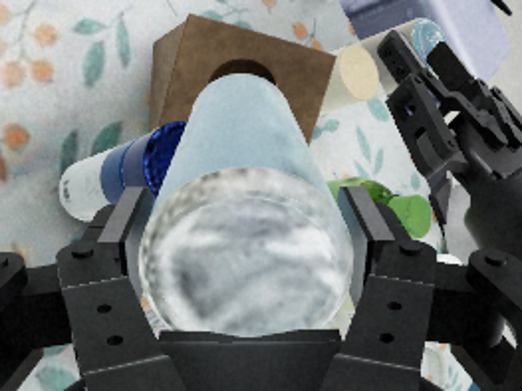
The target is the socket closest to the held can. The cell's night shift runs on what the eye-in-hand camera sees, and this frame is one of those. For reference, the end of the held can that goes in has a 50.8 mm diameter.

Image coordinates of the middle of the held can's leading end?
(241, 123)

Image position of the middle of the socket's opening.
(241, 95)

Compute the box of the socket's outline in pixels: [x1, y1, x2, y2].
[205, 58, 278, 131]

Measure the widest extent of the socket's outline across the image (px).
73

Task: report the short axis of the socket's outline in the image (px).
72

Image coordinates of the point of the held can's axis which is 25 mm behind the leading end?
(241, 137)

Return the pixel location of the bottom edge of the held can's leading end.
(241, 171)

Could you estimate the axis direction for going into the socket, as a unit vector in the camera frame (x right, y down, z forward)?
[0.00, -0.27, 0.96]

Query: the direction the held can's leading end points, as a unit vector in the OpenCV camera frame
[-0.01, -0.35, 0.94]

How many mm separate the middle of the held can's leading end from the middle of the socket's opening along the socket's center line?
Hard to tell from nearly end-on: roughly 100 to 140 mm. A side view would settle it.

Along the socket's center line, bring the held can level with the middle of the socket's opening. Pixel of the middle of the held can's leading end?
(241, 94)

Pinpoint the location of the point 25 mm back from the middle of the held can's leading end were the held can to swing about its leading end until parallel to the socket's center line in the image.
(241, 132)

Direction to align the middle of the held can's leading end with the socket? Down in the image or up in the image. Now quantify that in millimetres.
0.4 mm down

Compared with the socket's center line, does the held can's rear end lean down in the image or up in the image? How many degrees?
5° down
